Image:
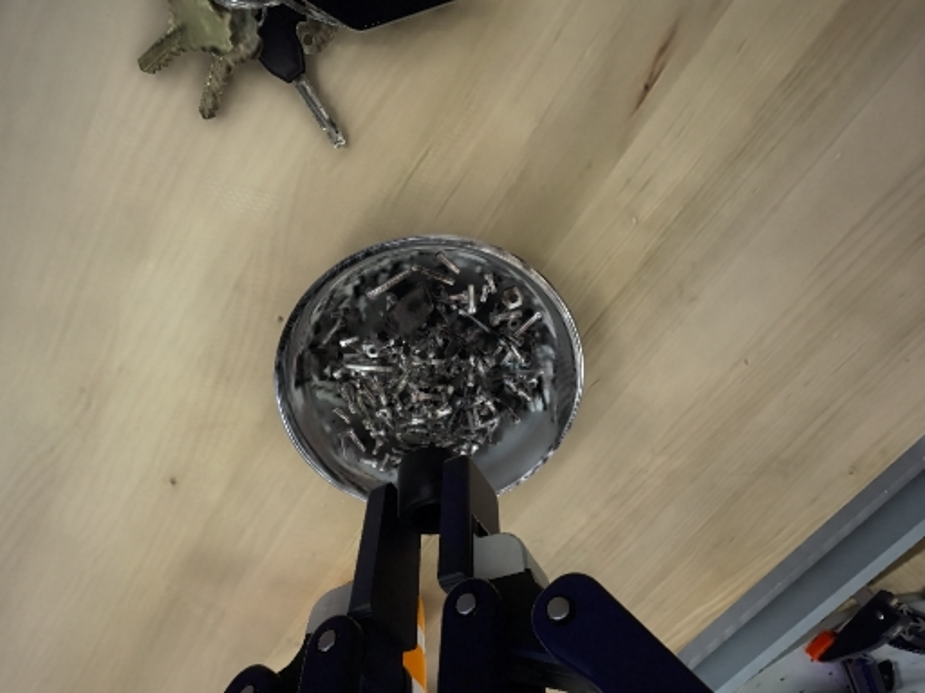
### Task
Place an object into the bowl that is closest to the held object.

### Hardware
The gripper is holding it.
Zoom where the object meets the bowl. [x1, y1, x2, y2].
[80, 10, 640, 570]
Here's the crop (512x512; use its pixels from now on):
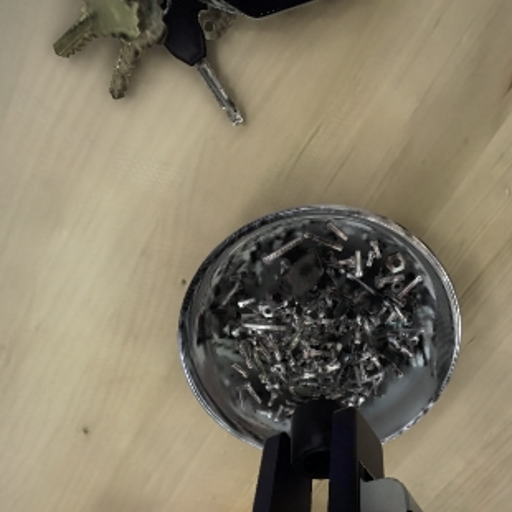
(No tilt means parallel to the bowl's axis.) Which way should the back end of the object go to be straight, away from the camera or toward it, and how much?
Toward the camera, 15 degrees.
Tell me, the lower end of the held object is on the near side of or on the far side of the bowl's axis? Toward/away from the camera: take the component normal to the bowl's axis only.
Near side
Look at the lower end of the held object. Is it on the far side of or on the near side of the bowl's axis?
Near side
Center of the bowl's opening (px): (322, 349)
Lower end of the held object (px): (321, 418)
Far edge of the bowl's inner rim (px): (324, 457)
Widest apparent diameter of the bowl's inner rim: 272 px
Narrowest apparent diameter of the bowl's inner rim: 241 px
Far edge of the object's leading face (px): (321, 436)
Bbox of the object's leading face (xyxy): [290, 398, 350, 436]
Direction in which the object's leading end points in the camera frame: [-0.10, -0.61, 0.79]
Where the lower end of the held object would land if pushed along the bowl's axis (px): (319, 326)
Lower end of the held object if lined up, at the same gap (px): (325, 449)
